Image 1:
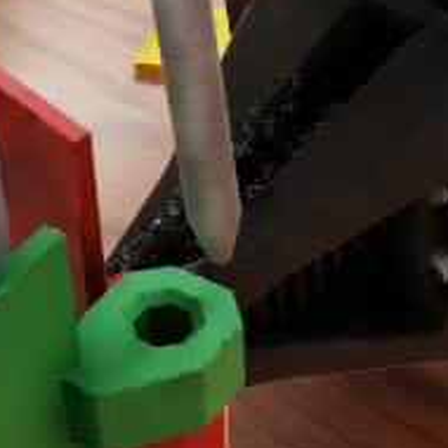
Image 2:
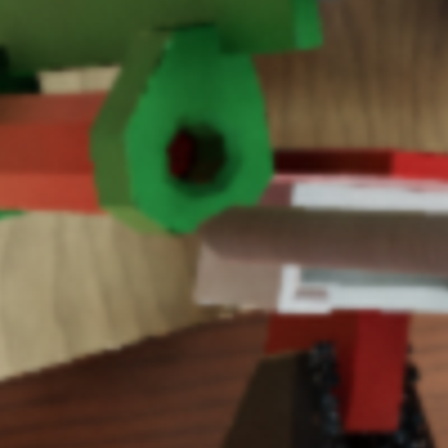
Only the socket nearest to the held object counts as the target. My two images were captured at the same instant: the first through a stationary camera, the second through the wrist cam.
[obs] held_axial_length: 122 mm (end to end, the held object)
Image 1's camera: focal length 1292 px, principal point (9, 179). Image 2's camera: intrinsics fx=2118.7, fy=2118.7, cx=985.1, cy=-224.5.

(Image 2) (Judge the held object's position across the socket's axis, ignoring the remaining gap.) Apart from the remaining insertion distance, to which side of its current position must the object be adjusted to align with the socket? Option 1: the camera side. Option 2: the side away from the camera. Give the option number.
2
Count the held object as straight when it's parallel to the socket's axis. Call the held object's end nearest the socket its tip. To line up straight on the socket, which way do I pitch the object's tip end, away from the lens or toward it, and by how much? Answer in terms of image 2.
Away from the lens, 9°
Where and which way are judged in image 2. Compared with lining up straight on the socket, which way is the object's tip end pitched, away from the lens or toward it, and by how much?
Toward the lens, 9°
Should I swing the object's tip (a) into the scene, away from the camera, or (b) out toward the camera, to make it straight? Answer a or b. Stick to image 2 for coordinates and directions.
a
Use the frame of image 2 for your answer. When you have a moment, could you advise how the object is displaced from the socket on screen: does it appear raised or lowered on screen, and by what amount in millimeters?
Lowered, 8 mm
